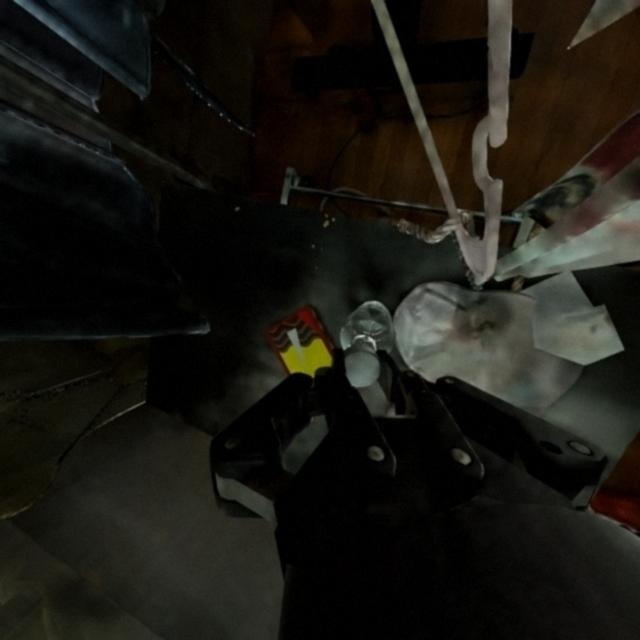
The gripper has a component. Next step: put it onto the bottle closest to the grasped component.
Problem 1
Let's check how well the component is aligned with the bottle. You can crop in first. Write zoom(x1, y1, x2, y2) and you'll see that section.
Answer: zoom(320, 300, 420, 400)
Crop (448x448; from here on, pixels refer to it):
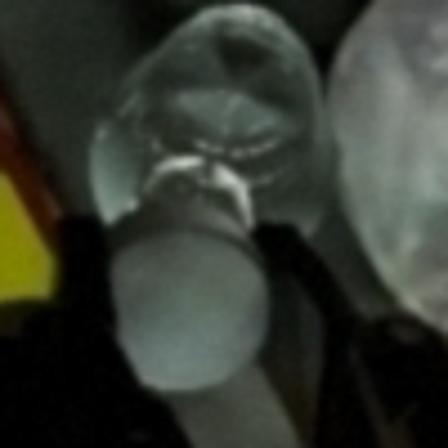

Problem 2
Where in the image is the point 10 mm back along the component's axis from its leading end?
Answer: [181, 306]

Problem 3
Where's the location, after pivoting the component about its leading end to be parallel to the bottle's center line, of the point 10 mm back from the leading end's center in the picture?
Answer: [163, 299]

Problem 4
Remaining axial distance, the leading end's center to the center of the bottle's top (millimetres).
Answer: Unclear from this far: roughly 25 to 46 mm. A closer look would settle it.

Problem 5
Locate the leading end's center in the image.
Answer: [170, 278]

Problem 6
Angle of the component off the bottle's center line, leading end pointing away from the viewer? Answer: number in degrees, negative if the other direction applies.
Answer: -1.4

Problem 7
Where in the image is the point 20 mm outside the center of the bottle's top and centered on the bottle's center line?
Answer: [178, 252]

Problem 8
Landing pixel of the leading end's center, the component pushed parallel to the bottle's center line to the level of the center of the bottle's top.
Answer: [190, 224]

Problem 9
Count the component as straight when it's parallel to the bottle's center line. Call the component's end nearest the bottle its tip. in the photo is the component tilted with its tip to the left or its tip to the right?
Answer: left

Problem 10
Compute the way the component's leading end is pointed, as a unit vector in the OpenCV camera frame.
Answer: [-0.01, -0.26, 0.96]

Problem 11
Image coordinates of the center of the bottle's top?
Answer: [189, 222]
